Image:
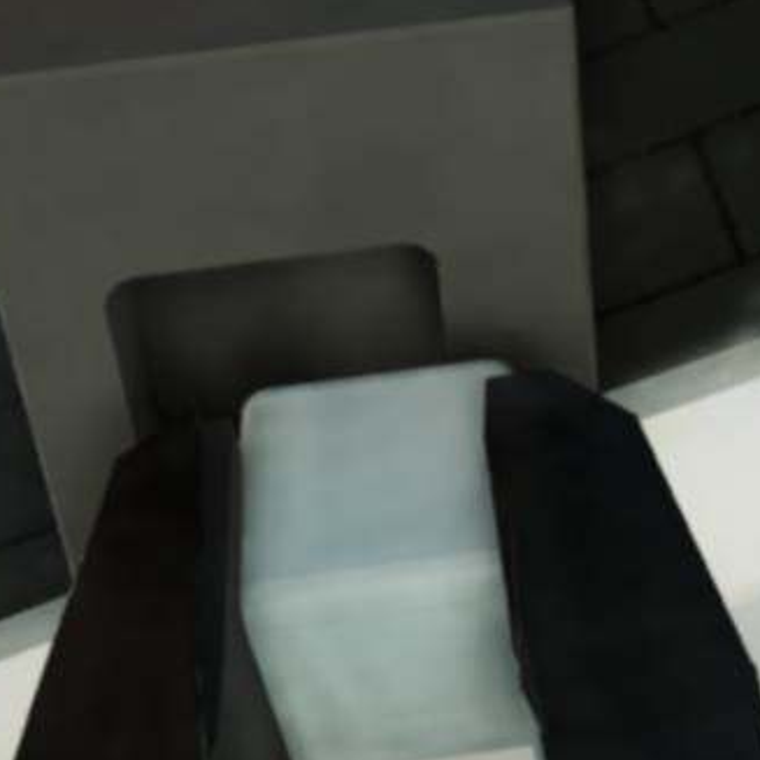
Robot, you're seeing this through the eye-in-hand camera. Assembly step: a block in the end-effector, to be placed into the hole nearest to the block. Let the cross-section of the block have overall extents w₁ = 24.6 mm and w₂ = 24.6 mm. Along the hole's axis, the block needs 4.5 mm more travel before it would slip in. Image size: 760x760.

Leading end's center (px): (394, 456)
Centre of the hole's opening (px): (291, 390)
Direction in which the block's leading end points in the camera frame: [-0.08, -0.57, 0.82]
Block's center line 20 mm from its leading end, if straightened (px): (409, 623)
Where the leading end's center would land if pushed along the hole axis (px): (391, 423)
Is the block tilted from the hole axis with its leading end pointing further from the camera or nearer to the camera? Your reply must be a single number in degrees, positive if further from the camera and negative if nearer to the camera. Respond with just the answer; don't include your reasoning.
-5
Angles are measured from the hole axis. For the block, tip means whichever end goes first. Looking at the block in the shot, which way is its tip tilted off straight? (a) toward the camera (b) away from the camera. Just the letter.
a
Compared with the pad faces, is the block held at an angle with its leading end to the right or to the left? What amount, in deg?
0 degrees
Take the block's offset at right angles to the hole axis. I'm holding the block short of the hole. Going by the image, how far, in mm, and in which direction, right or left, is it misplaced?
9 mm, right
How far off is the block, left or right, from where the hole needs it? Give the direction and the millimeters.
9 mm right
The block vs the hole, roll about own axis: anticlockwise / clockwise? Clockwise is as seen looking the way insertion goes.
Anticlockwise
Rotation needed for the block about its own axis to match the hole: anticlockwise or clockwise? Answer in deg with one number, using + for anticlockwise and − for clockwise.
-2
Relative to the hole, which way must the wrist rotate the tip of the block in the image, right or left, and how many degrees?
Left, 2 degrees
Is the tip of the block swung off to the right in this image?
Yes.
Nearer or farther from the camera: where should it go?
nearer
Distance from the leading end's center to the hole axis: 10 mm
